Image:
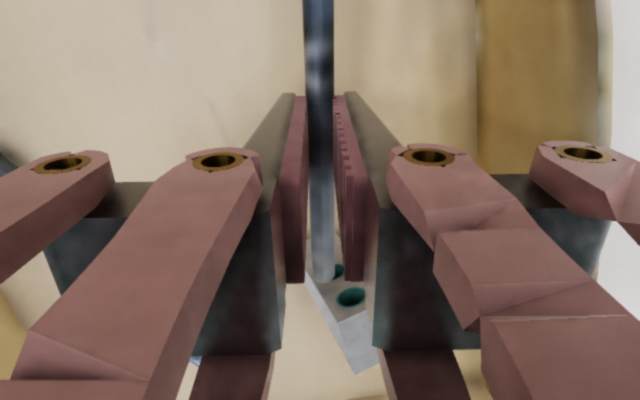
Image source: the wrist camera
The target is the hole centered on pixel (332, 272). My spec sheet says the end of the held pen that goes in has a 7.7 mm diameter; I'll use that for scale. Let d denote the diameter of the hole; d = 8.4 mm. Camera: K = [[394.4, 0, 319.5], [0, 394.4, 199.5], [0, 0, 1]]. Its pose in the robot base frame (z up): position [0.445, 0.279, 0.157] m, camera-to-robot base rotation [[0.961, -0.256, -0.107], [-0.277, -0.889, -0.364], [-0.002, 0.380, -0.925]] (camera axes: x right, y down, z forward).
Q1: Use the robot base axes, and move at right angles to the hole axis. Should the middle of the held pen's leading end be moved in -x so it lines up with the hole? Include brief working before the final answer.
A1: Move right ≈ 3.6 mm, along [0.99, 0.00, -0.16]
Move away from the camera ≈ 6.4 mm, along [-0.16, 0.00, -0.99]
x: 3.6 × 0.99 + 6.4 × -0.16 = 2.5 mm
Final answer: no
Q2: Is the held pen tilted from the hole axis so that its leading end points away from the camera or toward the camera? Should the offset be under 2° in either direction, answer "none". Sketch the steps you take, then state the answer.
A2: If it were straight, the held pen would be seen about 58° from end-on
It's seen about 53° from end-on
Its tail end leans 58 - 53 = 5° toward the camera, so its leading end points away from the camera
Final answer: away
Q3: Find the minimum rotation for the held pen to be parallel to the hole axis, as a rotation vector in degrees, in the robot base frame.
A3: [-4, 0, 15]
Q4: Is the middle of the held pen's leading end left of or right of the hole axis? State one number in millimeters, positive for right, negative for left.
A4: -3.6
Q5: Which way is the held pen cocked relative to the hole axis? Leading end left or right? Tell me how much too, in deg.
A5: left, 14°
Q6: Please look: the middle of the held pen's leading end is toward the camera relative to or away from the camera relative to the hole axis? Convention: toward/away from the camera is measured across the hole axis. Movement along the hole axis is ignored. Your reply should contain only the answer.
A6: toward
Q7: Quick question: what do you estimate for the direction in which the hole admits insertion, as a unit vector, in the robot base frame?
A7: [0.00, -1.00, 0.00]
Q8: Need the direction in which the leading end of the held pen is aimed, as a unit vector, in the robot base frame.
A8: [-0.26, -0.96, -0.06]
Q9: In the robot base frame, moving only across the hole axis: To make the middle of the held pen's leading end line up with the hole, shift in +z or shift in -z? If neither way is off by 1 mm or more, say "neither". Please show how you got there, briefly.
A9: Move right ≈ 3.6 mm, along [0.99, 0.00, -0.16]
Move away from the camera ≈ 6.4 mm, along [-0.16, 0.00, -0.99]
z: 3.6 × -0.16 + 6.4 × -0.99 = -6.9 mm
Final answer: -z
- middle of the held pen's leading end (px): (323, 277)
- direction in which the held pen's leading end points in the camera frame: [0.02, 0.90, 0.44]
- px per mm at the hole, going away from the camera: 1.5
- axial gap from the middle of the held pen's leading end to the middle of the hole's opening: 3.3 mm
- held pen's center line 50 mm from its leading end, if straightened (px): (276, 135)
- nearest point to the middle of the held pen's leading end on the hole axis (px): (330, 264)
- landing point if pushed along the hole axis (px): (326, 285)
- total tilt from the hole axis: 15°
